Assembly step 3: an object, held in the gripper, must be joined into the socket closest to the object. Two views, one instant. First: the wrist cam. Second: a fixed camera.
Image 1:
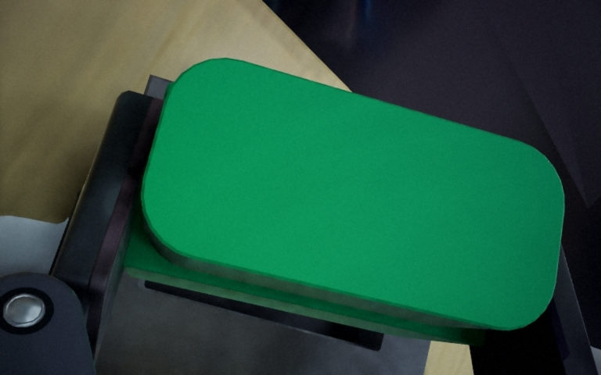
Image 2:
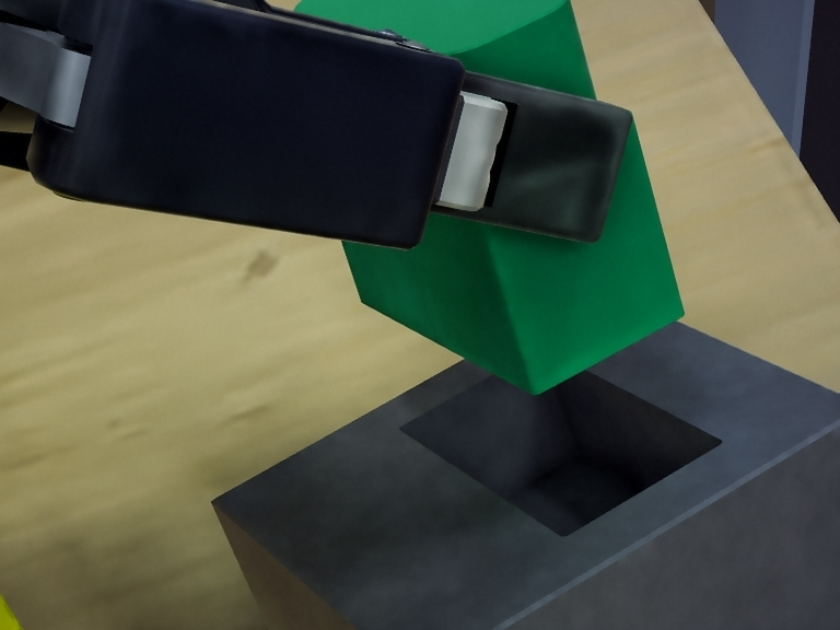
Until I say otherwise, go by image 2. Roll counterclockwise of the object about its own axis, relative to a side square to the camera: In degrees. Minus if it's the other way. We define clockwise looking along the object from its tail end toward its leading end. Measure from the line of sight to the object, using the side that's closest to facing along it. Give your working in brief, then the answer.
Across its leading end, its midline runs from (441, 346) to (586, 271)
Square to the camera, that would run from (430, 333) to (599, 283)
So it's rolled about 25° counterclockwise
Answer: 25

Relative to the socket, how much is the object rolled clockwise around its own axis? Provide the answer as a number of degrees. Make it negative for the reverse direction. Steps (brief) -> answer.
Across its leading end, its midline runs from (441, 346) to (586, 271)
Matched to the socket, that would run from (439, 345) to (588, 272)
So it's rolled about 2° counterclockwise
Answer: -2

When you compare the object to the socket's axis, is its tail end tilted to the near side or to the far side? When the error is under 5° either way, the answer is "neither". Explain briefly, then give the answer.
If it were straight, the object would be seen about 66° from end-on
It's seen about 65° from end-on
Its tail end leans 66 - 65 = 1° to the near side, so its leading end points to the far side
Answer: neither

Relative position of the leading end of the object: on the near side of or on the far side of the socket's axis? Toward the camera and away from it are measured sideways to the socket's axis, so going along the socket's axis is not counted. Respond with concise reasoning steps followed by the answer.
Leading end at (514, 308), socket at (551, 434)
Gap along the axis ≈ 24.2 mm
Pushed straight in, it lands at (557, 423)
Its miss has a component of 8.5 px to the far side
Scale that way ≈ 2.54 px/mm
Offset = 8.5 / 2.54 = 3.3 mm
Answer: far side

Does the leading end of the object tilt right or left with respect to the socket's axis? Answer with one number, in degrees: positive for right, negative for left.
-3

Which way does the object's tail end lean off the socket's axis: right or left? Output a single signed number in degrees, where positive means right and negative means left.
3
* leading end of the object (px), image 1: (285, 239)
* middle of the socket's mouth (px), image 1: (278, 258)
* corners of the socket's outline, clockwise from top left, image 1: (175, 162), (408, 230), (379, 352), (136, 287)
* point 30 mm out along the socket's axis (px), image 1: (297, 253)
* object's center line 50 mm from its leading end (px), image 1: (351, 204)
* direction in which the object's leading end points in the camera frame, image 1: [-0.22, 0.18, 0.96]
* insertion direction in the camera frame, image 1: [-0.17, 0.14, 0.97]
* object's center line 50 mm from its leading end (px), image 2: (437, 48)
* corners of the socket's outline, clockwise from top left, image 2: (397, 428), (541, 346), (725, 441), (563, 538)
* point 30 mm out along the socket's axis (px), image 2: (497, 290)
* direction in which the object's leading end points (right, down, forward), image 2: [0.28, 0.87, 0.41]
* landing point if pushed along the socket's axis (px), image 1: (271, 245)

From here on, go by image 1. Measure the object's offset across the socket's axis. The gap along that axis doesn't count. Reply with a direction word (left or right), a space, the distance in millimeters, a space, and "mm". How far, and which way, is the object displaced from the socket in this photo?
left 1.7 mm

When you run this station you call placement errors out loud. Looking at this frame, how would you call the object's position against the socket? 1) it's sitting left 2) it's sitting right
1
